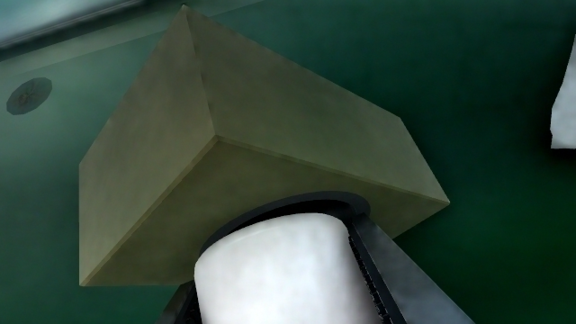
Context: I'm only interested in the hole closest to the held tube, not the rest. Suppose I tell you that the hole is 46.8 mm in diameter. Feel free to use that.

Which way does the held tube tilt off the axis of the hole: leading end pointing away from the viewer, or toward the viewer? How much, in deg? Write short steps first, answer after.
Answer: Leading end at (270, 245)
10 mm back along its center line: (279, 278)
If it were straight, that would be at (279, 278)
The difference has a component of 0.6 px away from the viewer
At about 1.08 px/mm, that's 0.6 / 1.08 = 0.6 mm
Its tail end leans asin(0.6 / 10) = 3° that way, so its leading end points toward the viewer
=> 3° toward

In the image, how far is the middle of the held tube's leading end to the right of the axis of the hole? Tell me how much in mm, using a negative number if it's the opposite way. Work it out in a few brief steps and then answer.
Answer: Leading end at (270, 245), hole at (287, 239)
Gap along the axis ≈ 3.7 mm
Pushed straight in, it lands at (267, 234)
Its miss has a component of 18.1 px to the left
Scale that way ≈ 3.28 px/mm
Offset = 18.1 / 3.28 = 5.5 mm
=> -5.5

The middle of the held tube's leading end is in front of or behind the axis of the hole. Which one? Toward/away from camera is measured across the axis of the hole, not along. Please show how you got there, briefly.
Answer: Leading end at (270, 245), hole at (287, 239)
Gap along the axis ≈ 3.7 mm
Pushed straight in, it lands at (267, 234)
Its miss has a component of 11.3 px toward the viewer
Scale that way ≈ 1.26 px/mm
Offset = 11.3 / 1.26 = 9.0 mm
=> In front

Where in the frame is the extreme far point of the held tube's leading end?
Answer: (277, 264)

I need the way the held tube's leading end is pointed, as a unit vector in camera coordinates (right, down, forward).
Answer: [-0.28, -0.83, 0.49]

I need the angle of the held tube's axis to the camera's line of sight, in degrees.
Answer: 71

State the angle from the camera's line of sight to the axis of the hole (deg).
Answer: 68

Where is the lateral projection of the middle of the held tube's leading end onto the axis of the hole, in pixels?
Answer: (291, 250)

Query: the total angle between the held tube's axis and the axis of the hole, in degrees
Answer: 3
